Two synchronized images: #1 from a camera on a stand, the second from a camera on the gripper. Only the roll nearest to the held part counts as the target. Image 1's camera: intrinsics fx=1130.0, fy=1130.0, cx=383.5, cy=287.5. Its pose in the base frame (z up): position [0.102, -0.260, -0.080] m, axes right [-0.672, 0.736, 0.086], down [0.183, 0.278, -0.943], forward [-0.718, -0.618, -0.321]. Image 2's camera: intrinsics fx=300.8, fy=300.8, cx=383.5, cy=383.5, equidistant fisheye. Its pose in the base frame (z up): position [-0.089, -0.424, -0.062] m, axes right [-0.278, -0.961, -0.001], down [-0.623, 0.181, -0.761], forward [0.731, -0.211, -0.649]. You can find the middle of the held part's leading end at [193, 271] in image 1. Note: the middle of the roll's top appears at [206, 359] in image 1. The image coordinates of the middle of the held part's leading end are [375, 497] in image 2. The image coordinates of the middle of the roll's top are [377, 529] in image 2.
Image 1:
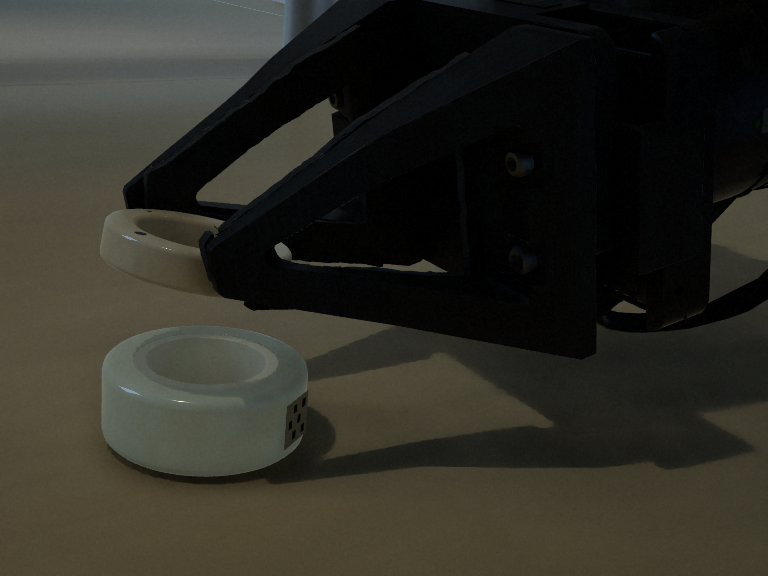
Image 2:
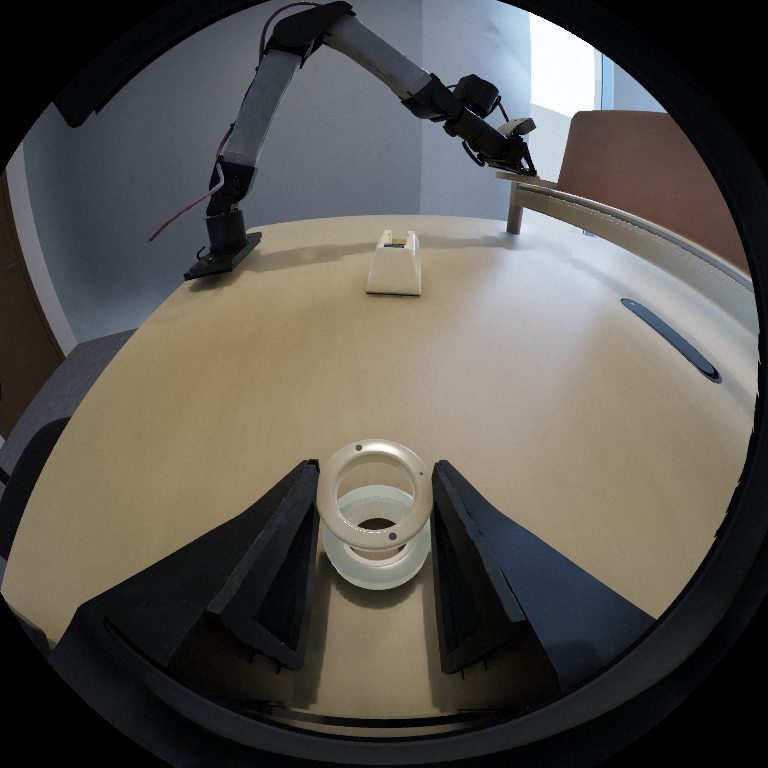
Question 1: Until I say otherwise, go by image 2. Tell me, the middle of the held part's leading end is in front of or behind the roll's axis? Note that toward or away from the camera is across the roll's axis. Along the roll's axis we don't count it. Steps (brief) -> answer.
Image 2: leading end at [375, 497], roll at [377, 529]
Image 1: leading end at [193, 271], roll at [206, 359]
Let g be the gap along the axis, d the offset away from image 2's camera, and s the offset to the right in image 2
s ≈ -0.1 mm
In image 2 it looks 11.3 mm out along the axis: 0.37 g + 0.93 d = 11.3
In image 1 it looks 18.3 mm out along the axis: 0.92 g - 0.18 d + 0.35 s = 18.3
Solving: g = 20.7 mm, d = 3.9 mm
=> behind
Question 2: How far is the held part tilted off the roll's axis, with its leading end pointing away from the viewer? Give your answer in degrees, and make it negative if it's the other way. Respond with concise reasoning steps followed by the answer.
Leading end at [375, 497]
10 mm back along its center line: [374, 488]
If it were straight, that would be at [374, 483]
The difference has a component of 4.7 px toward the viewer
At about 2.69 px/mm, that's 4.7 / 2.69 = 1.7 mm
Its top leans asin(1.7 / 10) = 10° that way, so its leading end points away from the viewer
=> 10
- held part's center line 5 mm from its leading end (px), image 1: [198, 248]
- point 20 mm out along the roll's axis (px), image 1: [210, 271]
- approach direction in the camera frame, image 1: [-0.09, 0.94, 0.32]
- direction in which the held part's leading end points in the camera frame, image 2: [-0.01, 0.64, 0.77]
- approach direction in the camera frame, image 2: [0.00, 0.76, 0.65]
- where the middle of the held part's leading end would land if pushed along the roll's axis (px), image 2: [376, 521]
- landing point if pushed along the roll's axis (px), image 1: [190, 362]
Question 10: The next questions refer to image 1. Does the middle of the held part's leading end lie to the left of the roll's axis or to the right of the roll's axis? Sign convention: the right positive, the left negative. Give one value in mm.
-3.4
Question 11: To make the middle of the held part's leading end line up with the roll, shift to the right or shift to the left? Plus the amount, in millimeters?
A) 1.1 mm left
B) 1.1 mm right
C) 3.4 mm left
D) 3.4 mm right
D
